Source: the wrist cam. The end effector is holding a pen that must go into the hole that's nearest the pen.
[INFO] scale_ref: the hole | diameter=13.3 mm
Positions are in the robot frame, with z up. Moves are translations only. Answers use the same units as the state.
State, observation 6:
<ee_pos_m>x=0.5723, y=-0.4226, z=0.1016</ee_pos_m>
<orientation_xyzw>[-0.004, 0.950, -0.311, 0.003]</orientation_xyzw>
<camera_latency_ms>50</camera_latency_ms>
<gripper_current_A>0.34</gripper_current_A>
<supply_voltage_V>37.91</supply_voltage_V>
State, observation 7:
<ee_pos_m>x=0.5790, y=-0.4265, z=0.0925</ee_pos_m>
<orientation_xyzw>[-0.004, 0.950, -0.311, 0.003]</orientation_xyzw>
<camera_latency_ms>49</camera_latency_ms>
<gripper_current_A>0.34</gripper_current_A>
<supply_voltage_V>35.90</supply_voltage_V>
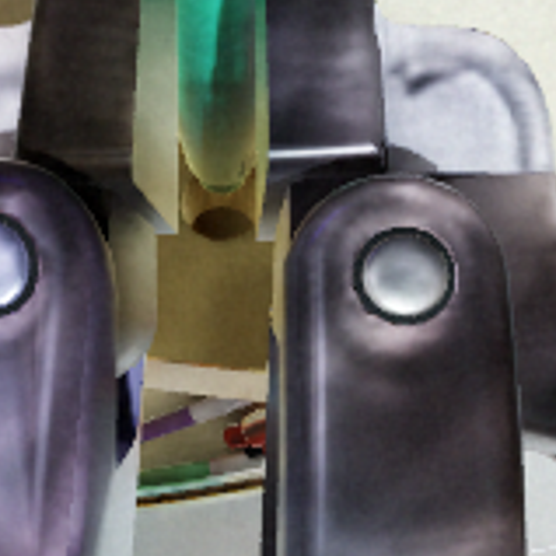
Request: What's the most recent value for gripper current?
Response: 0.34 A
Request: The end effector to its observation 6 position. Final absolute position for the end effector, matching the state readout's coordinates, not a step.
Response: x=0.5723, y=-0.4226, z=0.1016
